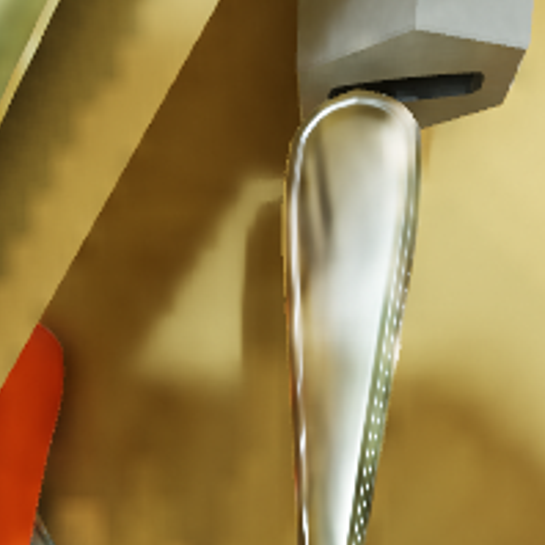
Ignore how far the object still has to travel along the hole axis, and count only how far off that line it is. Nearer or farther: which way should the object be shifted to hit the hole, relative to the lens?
Farther
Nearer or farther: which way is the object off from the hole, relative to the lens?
Nearer
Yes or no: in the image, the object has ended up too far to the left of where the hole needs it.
Yes
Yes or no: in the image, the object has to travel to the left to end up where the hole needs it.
No
